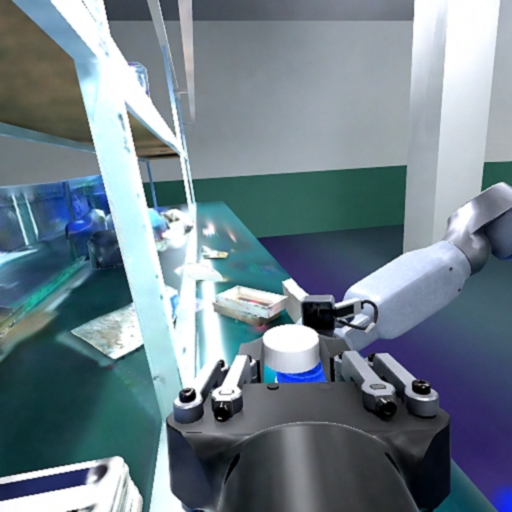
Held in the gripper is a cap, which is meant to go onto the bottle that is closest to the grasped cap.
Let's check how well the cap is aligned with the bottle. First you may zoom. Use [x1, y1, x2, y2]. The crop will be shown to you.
[240, 310, 350, 420]
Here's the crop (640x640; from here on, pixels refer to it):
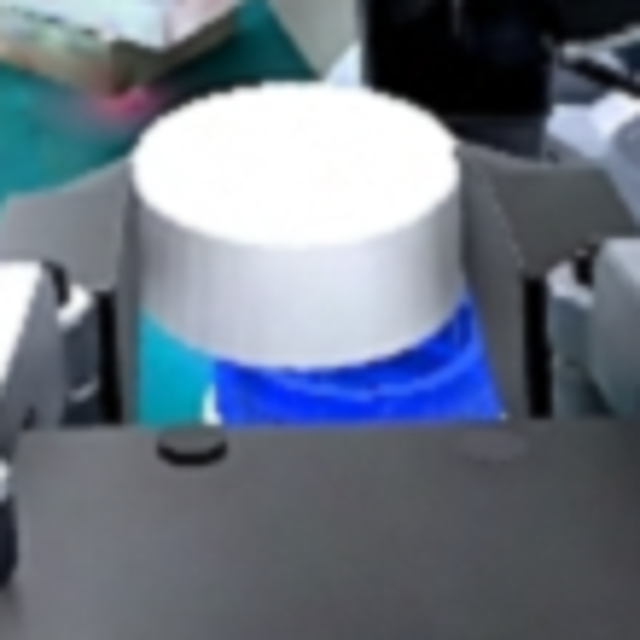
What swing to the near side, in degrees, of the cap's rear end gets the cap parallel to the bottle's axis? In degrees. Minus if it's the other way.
1
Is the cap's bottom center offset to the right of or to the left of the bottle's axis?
left
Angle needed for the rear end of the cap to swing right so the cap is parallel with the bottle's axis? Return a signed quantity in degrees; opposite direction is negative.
0
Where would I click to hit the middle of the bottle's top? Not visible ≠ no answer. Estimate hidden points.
[354, 318]
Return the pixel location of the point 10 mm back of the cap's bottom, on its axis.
[296, 195]
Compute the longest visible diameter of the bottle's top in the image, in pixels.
274
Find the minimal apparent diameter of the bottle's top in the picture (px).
152
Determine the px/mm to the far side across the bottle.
5.0
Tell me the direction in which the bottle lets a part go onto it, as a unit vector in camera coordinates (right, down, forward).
[0.06, 0.97, 0.25]
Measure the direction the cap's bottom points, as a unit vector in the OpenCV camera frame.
[0.06, 0.97, 0.23]
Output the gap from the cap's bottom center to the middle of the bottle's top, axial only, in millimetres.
4.2
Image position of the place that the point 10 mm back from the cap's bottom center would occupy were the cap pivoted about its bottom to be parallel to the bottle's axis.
[296, 196]
